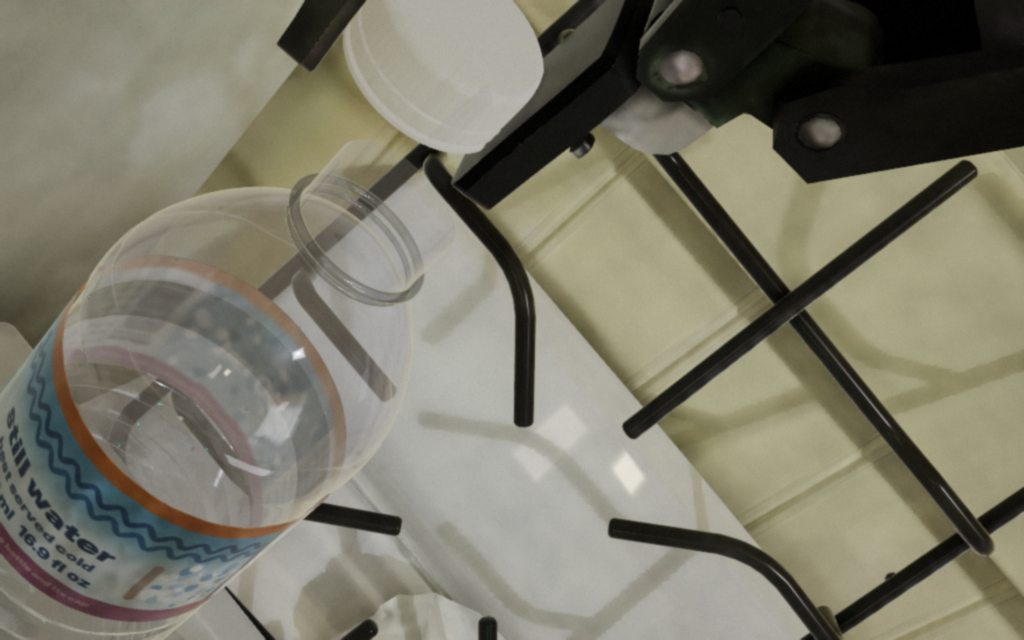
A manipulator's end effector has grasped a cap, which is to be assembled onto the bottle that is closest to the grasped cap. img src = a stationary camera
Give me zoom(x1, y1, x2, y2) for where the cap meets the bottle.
zoom(20, 0, 470, 450)
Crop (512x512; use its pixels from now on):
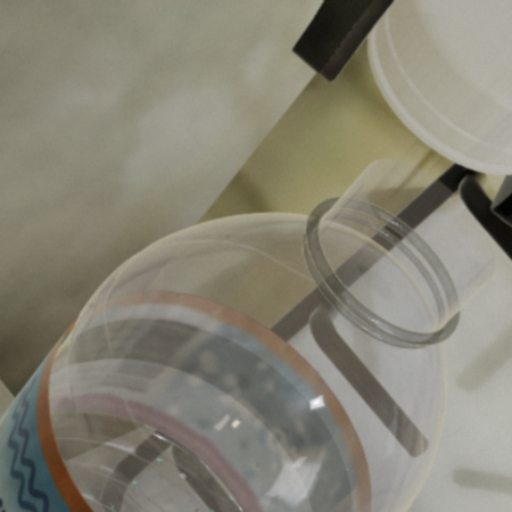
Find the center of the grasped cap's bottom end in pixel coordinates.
(463, 86)
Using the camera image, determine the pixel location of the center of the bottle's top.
(389, 266)
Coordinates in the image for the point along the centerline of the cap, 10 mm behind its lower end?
(503, 38)
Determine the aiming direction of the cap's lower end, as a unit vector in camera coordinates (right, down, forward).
[-0.58, 0.45, 0.68]
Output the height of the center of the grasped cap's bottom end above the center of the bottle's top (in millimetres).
30.8
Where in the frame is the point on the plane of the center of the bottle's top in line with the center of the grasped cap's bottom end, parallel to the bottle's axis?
(334, 231)
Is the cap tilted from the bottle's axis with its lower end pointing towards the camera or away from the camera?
Away
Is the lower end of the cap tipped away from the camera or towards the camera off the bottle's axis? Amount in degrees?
15.5° away
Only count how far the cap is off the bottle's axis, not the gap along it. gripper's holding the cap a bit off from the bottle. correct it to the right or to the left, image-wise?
to the right
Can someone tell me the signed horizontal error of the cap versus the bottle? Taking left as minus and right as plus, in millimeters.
-9.5 mm
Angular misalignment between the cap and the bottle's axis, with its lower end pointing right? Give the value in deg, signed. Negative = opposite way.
1.4
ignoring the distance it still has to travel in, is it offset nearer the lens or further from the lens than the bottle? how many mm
nearer the lens, 3.4 mm
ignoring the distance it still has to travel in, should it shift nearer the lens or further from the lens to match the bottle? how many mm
further from the lens, 3.4 mm
